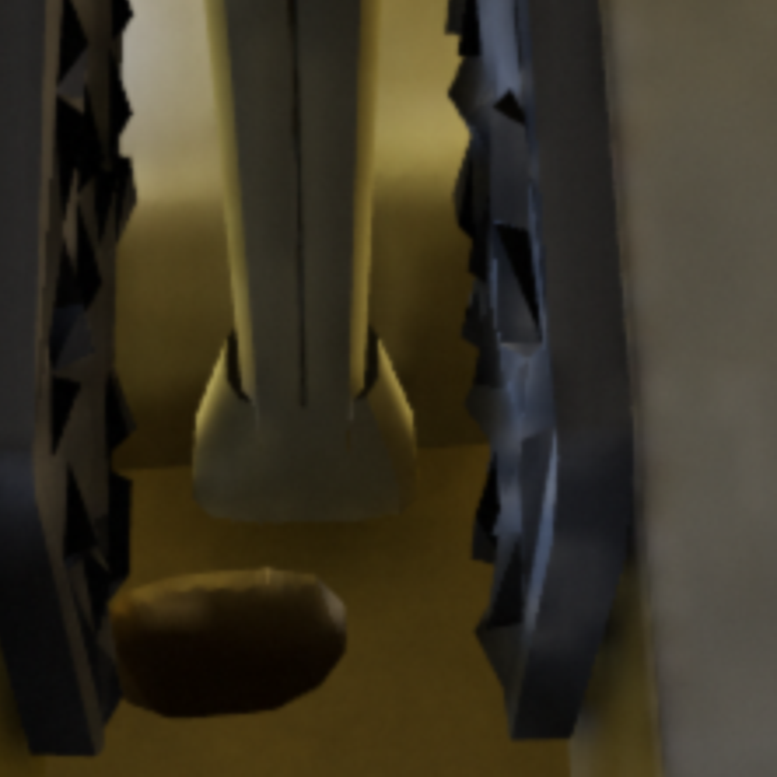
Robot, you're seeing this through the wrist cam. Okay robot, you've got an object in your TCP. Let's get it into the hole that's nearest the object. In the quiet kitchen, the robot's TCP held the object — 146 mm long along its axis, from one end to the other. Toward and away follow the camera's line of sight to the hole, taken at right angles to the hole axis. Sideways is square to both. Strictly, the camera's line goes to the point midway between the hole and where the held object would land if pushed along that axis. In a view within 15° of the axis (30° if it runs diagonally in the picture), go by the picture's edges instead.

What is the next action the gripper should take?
Tilt the object's rear end 12° left and 9° toward the camera, pivoting on its leading end. Move the object 7.9 mm left and 5.0 mm toward the camera. Then guide it straight in.
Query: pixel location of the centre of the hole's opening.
(221, 642)
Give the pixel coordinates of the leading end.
(305, 496)
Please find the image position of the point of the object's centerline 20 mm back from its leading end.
(300, 272)
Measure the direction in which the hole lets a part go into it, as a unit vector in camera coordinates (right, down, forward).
[0.17, 0.42, 0.89]
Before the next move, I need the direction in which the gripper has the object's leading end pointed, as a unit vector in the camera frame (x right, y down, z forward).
[0.04, 0.61, 0.79]
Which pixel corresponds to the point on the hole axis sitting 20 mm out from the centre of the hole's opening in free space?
(155, 509)
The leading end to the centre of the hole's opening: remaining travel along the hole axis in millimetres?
3.4 mm
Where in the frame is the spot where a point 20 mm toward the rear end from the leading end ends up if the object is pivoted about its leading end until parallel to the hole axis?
(249, 343)
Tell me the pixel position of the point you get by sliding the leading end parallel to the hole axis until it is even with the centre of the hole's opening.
(313, 518)
